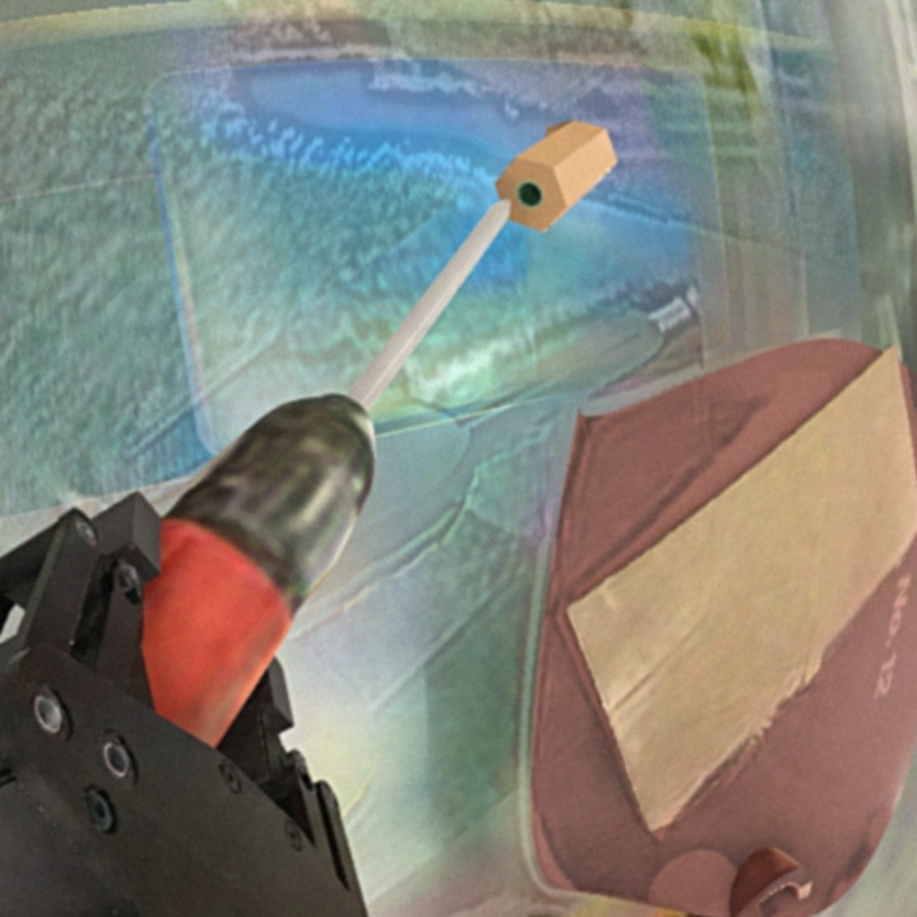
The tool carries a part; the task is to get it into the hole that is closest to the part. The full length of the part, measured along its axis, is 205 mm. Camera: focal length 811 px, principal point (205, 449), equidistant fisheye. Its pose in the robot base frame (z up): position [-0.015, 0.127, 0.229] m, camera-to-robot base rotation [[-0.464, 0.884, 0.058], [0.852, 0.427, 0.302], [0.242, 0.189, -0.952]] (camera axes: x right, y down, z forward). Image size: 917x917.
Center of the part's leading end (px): (507, 201)
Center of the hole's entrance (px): (529, 194)
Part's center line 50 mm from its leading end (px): (436, 300)
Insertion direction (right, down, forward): [0.66, -0.51, 0.56]
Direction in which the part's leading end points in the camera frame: [0.59, -0.68, 0.45]
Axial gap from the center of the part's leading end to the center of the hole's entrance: 2 mm
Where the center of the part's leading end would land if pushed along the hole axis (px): (510, 199)
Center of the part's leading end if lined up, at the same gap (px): (527, 196)
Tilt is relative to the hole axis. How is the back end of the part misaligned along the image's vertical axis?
Tilted down
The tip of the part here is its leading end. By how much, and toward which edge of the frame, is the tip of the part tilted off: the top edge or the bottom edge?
12° toward the top edge
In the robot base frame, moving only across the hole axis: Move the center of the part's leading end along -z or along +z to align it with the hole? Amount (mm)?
+z, 6 mm
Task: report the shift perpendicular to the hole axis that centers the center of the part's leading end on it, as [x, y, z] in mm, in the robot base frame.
[-2.4, 1.9, 5.7]
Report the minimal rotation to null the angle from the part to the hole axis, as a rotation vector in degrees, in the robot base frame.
[3, -6, -11]
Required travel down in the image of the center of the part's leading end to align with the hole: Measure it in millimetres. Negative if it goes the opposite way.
-4
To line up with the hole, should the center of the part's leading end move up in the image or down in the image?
Up
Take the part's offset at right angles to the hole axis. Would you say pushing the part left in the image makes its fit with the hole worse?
Yes
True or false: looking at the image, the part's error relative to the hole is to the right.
False
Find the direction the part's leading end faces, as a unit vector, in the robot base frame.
[-0.84, 0.35, -0.41]
